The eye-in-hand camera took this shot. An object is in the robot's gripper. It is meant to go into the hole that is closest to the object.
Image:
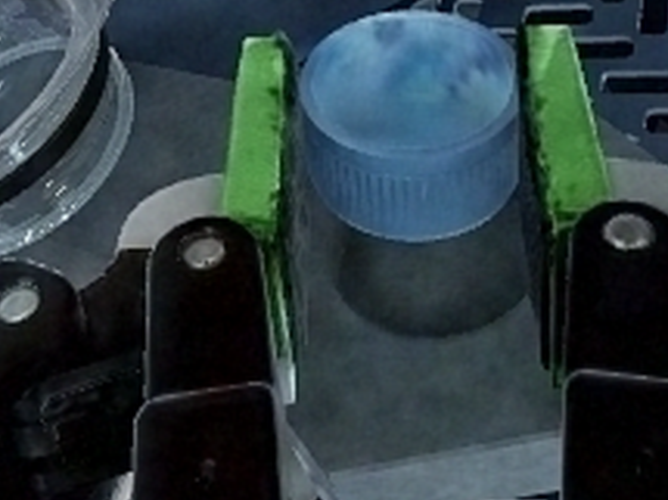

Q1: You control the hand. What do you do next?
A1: Tilt the object's back end 10° to the left and 5° nearer to the camera, pivoting on its leading end. Move the object 2 mm further from the camera. Then guide it straight in.
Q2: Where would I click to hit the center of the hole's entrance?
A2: [435, 233]
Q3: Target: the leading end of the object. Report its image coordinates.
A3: [414, 166]
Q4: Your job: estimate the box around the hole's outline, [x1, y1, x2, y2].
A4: [325, 144, 550, 338]
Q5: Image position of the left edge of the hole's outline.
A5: [326, 263]
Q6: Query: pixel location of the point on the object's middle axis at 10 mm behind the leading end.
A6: [412, 113]
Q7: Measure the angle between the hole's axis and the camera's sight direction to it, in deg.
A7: 36
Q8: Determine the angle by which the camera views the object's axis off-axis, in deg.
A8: 45
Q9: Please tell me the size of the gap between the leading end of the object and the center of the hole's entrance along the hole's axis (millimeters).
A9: 20
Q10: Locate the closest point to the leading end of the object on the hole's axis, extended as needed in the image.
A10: [413, 152]
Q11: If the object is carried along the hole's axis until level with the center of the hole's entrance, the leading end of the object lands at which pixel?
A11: [437, 247]
